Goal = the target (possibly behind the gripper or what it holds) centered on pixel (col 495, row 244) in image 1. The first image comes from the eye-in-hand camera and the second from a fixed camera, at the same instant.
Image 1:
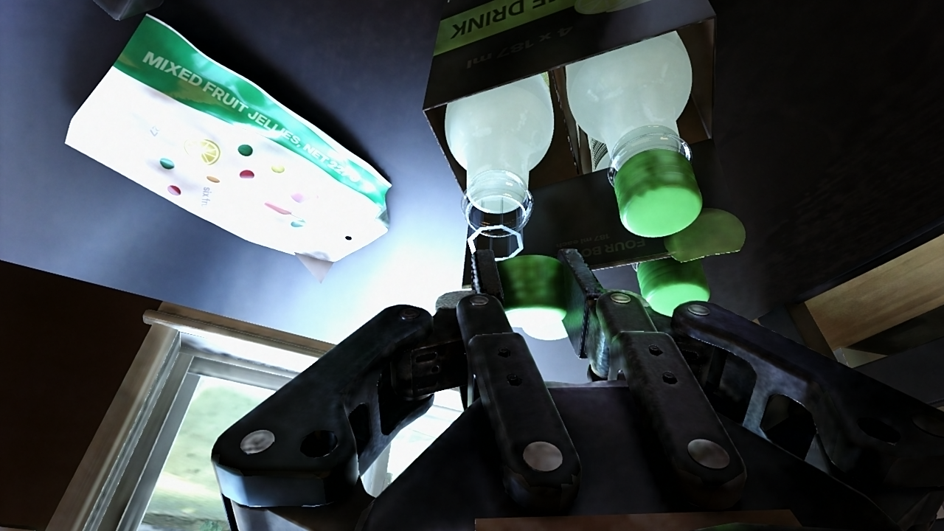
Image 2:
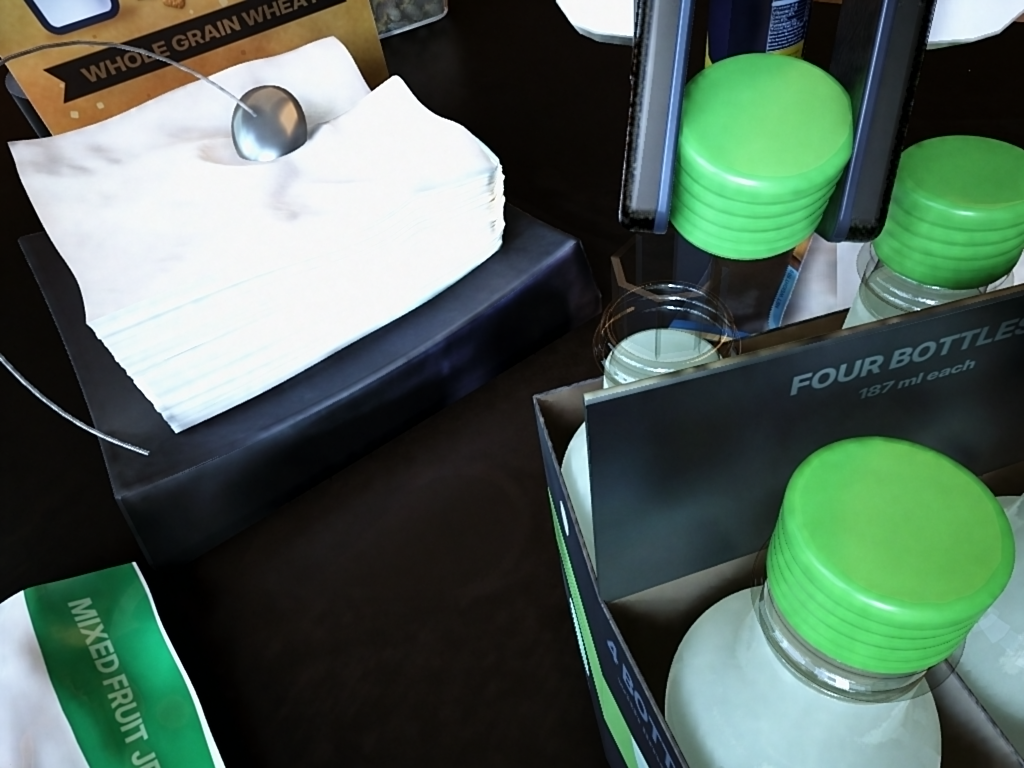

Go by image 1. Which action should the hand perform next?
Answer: Tilt the held cap's back end 3 degrees left and 17 degrees closer to the camera, pivoting on its leading end. Move the held cap 10.8 mm left. Then push it straight on.
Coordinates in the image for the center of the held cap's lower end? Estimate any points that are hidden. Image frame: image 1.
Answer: (526, 268)
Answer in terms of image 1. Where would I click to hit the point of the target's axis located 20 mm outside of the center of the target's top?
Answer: (494, 288)
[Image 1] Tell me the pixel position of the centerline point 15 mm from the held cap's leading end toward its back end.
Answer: (529, 310)
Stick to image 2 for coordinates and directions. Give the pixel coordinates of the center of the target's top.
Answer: (669, 262)
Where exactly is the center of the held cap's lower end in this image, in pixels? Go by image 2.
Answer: (740, 196)
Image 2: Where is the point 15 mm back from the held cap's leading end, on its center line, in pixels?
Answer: (762, 127)
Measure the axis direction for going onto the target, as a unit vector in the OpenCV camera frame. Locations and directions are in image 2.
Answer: [0.12, 0.66, 0.74]
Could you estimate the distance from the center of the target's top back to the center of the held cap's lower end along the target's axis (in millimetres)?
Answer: 12.0 mm
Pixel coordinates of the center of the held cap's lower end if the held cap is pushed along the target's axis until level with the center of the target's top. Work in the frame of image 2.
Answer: (732, 255)
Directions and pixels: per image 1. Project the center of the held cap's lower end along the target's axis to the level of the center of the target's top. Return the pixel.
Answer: (525, 242)
